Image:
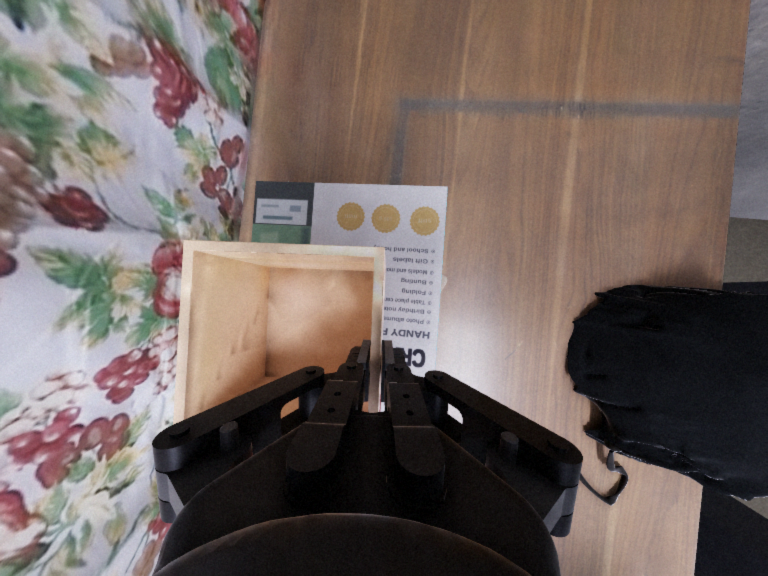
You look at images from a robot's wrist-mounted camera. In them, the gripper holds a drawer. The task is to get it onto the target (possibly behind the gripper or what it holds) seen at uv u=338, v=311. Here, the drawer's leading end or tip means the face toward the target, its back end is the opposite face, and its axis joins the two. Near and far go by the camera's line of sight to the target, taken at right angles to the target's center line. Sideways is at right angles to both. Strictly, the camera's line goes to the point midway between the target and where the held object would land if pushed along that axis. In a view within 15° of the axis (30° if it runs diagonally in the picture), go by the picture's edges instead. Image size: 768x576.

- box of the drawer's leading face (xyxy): [258, 261, 386, 396]
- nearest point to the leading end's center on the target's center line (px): (327, 314)

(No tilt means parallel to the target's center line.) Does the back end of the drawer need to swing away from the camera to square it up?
Yes

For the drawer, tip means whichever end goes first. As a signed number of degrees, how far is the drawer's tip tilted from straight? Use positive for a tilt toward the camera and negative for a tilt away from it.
-4°
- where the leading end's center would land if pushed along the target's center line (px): (334, 323)

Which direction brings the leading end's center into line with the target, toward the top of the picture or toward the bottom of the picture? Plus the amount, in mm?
up, 11 mm
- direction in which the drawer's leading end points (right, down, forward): [0.01, 0.02, 1.00]

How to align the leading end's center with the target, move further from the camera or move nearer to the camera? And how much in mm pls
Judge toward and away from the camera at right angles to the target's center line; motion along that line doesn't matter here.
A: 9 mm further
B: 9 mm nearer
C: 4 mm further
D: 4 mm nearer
B
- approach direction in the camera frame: [0.09, 0.01, 1.00]
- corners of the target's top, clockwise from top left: (255, 180), (448, 185), (429, 453), (236, 428)
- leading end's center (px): (322, 328)

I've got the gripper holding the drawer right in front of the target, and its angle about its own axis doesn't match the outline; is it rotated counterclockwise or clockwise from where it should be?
It's rotated 2° counterclockwise from where it should be.

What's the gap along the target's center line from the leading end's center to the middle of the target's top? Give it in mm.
Unclear at this size: probably 15 to 42 mm. A closer look would settle it.
